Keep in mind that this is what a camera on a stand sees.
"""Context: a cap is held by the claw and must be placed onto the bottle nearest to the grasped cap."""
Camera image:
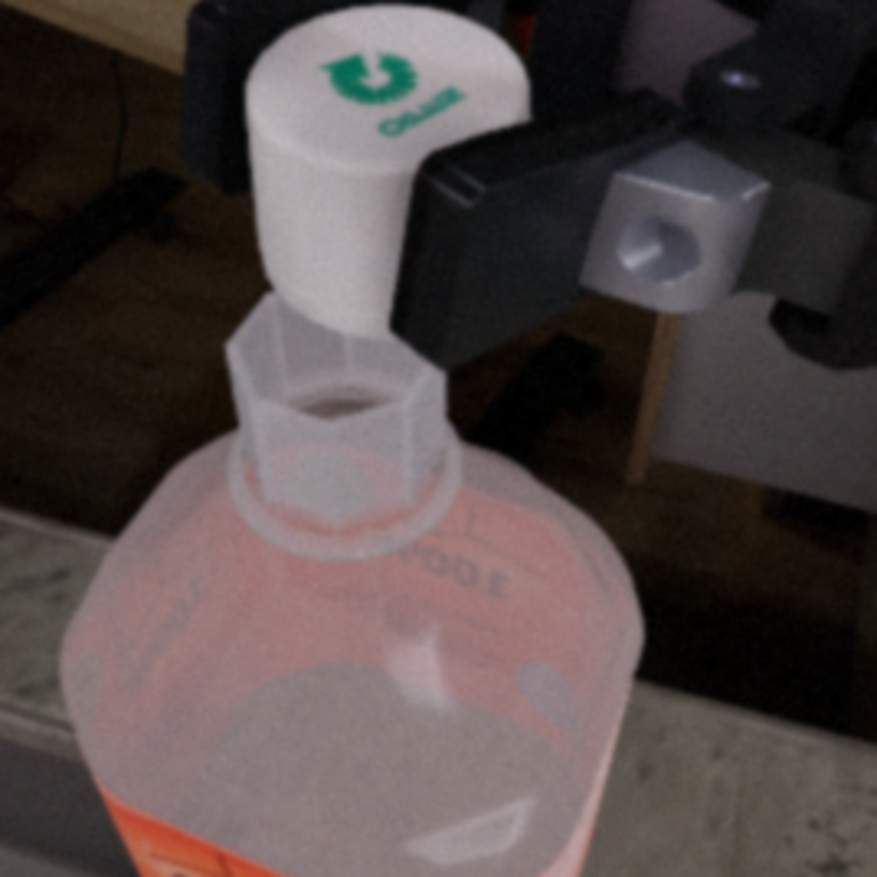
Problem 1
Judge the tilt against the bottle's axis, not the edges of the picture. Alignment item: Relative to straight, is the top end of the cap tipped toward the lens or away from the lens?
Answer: The top end is tipped 3° toward the lens.

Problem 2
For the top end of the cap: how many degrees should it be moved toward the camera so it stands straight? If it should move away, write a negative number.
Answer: -3°

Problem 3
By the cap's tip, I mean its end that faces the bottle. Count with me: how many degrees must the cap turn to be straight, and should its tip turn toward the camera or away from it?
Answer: 3 degrees, toward the camera.

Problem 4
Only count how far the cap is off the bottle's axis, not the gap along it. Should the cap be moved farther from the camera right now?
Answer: No

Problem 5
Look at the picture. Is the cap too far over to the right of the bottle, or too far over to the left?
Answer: right

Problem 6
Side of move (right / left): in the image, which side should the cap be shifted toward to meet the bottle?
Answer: Left

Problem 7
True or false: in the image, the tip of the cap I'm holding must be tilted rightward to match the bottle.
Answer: False

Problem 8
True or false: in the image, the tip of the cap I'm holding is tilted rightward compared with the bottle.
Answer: True

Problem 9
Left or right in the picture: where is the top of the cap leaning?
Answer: Left
